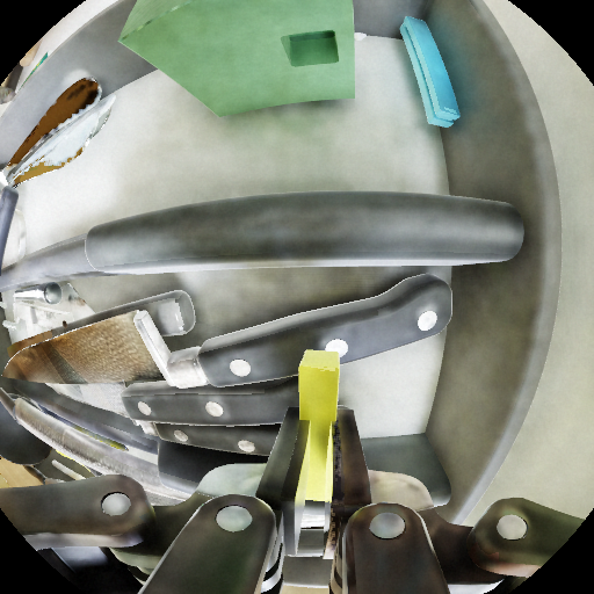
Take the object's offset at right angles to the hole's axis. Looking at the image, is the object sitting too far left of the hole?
Yes

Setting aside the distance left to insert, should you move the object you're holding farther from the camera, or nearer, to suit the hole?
Farther

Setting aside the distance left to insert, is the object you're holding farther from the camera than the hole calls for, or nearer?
Nearer
